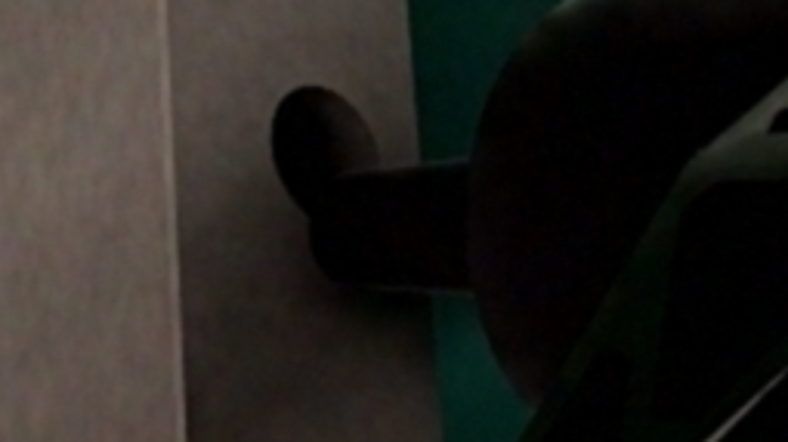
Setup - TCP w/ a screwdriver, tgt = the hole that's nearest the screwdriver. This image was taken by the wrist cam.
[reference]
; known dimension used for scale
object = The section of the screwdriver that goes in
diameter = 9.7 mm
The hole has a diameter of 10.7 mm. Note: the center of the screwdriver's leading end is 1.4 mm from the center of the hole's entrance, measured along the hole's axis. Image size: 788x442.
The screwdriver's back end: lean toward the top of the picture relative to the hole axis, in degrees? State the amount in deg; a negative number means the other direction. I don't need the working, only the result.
-14
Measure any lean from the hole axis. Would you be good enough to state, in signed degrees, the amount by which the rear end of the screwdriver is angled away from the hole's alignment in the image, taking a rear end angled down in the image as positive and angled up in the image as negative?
+14°
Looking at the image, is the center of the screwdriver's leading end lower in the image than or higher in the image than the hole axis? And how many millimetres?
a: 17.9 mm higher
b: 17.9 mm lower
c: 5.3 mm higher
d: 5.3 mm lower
d
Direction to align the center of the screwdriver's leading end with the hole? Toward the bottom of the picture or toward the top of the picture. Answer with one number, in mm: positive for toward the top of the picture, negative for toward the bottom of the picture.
+5.3
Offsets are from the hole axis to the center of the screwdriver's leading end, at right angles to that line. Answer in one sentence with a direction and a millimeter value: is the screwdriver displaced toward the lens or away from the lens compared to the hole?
It is displaced 2.3 mm toward the lens.
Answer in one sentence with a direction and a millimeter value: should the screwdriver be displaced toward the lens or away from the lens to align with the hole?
It should be displaced 2.3 mm away from the lens.
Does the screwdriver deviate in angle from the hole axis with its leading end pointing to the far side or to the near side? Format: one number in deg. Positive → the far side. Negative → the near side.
+8
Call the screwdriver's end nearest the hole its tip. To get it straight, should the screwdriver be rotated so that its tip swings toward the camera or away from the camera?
Toward the camera
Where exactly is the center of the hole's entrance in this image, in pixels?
(327, 157)
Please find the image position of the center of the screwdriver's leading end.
(351, 228)
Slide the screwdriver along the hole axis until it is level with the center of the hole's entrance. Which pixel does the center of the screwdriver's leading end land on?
(338, 234)
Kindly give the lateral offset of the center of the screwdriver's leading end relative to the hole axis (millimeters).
5.7 mm
